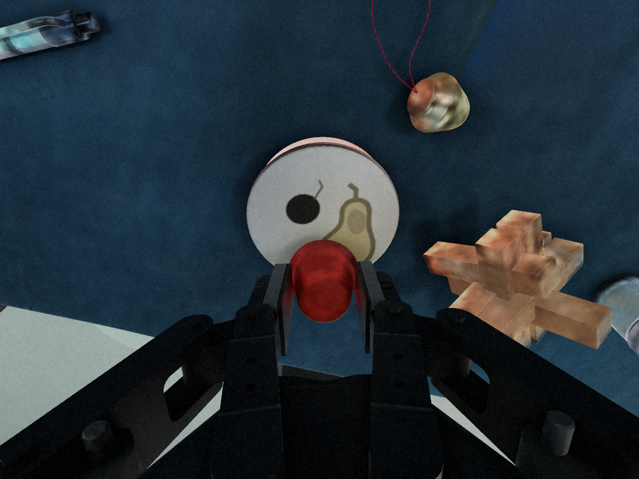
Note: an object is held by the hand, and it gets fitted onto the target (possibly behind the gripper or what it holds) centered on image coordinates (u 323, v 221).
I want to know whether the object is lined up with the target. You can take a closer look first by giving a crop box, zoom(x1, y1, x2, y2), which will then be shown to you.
zoom(130, 90, 430, 390)
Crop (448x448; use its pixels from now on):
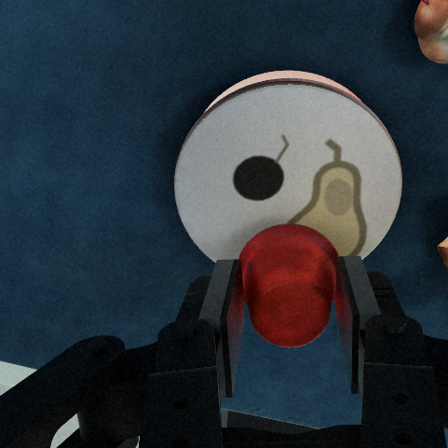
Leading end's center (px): (289, 273)
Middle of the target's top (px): (288, 196)
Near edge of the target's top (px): (282, 83)
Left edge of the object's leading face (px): (236, 275)
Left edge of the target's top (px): (175, 203)
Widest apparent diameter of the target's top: 228 px
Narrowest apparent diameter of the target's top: 202 px
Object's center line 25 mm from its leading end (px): (289, 312)
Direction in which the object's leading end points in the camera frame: [0.00, -0.34, 0.94]
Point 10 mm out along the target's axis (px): (289, 212)
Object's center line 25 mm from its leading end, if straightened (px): (291, 326)
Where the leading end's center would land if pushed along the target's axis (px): (288, 254)
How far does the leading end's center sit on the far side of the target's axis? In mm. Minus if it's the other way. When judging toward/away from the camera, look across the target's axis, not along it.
+22
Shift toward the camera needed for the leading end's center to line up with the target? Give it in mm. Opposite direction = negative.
+22
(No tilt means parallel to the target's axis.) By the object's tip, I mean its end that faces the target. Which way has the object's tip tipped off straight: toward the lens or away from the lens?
Away from the lens, by 11°.
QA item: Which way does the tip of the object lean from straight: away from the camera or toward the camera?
The tip leans 11° away from the camera.
